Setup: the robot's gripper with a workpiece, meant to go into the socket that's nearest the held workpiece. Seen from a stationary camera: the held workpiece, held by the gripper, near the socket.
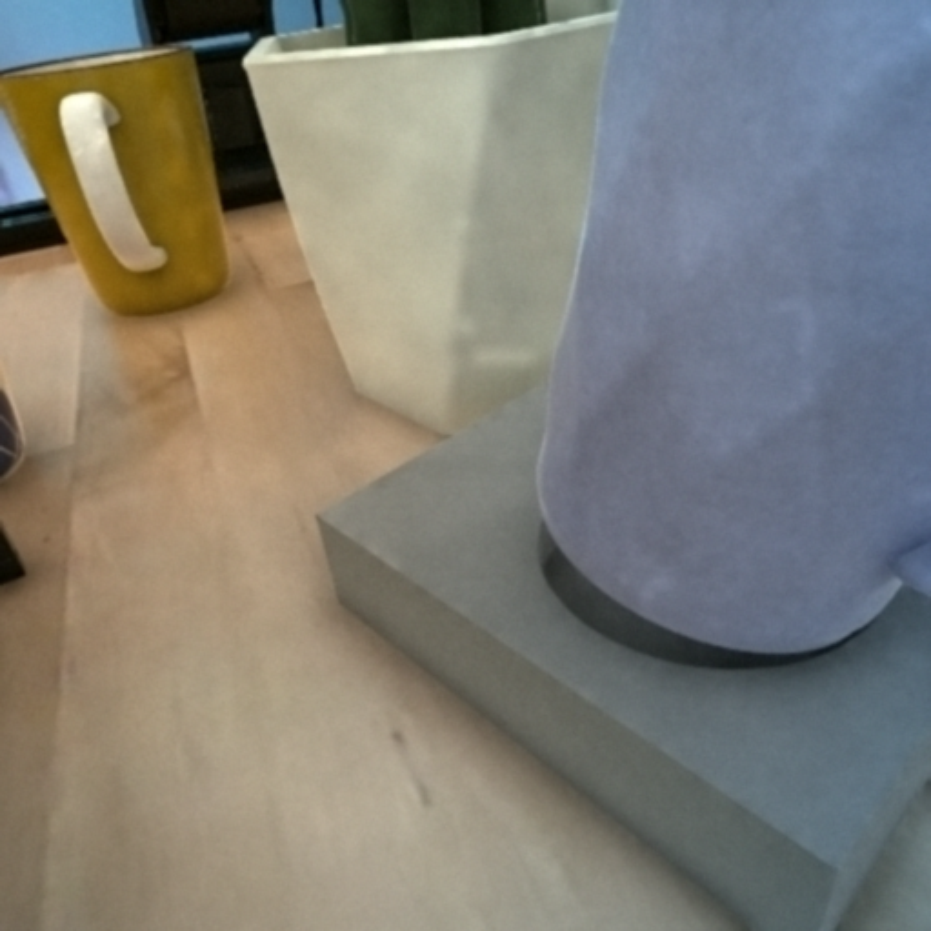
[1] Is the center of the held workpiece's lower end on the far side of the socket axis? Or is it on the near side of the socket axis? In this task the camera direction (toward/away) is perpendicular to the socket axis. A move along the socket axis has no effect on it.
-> Near side
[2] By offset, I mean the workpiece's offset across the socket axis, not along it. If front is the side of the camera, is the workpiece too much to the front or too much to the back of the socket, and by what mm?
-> Too much to the front, 6.3 mm.
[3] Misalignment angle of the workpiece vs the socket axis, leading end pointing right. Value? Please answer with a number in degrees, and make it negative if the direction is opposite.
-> -16
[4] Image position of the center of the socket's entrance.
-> (704, 540)
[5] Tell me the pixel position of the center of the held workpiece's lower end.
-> (701, 522)
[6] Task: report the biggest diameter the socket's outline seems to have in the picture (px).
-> 356 px
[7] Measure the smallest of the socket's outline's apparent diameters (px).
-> 216 px
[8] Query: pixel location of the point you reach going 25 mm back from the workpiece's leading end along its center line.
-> (747, 420)
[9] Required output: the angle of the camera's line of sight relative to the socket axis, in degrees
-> 51°
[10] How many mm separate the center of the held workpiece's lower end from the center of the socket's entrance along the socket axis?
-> 9.6 mm
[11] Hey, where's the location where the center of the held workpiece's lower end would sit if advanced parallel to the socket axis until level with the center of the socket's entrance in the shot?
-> (698, 558)
